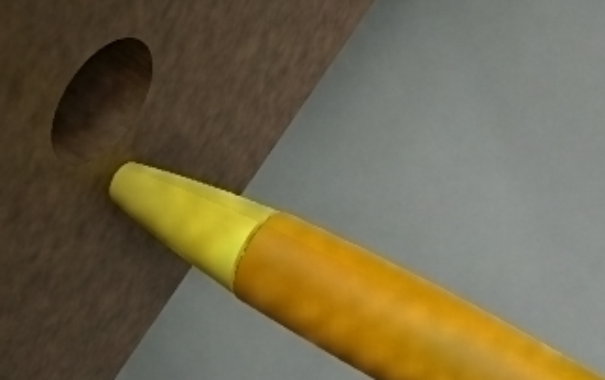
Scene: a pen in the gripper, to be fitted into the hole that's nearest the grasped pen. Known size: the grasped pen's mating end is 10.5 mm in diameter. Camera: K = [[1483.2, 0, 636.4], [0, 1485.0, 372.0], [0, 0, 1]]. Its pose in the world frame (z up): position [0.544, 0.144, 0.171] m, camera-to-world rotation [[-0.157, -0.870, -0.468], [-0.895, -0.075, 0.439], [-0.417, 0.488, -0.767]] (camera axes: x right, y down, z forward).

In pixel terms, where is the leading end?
[121, 180]
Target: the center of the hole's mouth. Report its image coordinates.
[103, 102]
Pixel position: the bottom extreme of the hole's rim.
[63, 162]
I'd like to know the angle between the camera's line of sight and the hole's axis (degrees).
61
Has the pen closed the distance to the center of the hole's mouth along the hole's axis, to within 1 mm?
yes
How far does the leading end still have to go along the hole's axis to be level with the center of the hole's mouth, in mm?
0 mm
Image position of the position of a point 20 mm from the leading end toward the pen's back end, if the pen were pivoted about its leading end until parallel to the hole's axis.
[290, 288]
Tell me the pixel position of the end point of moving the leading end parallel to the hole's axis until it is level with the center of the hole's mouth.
[117, 178]
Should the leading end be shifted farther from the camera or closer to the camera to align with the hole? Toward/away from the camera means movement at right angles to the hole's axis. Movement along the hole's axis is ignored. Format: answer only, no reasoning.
closer
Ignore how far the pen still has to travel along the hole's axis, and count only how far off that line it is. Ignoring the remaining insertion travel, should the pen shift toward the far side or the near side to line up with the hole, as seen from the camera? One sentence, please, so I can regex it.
It should shift toward the near side.
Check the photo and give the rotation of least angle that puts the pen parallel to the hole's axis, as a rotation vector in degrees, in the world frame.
[-3, 2, -2]
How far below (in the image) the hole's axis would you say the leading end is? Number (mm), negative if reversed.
5
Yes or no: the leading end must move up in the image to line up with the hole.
yes
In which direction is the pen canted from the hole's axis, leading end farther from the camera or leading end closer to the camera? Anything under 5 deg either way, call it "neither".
neither
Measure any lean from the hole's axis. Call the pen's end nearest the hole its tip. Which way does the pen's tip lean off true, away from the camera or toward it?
Toward
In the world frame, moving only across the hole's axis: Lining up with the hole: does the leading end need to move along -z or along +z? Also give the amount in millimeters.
4 mm +z
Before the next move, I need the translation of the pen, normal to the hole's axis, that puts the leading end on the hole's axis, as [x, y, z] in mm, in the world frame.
[9.0, -5.7, 3.8]
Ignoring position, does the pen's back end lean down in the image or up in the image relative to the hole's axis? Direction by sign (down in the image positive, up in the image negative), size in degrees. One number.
-4
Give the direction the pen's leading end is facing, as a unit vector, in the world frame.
[0.50, 0.86, 0.07]
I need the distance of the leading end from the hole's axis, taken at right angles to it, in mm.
11
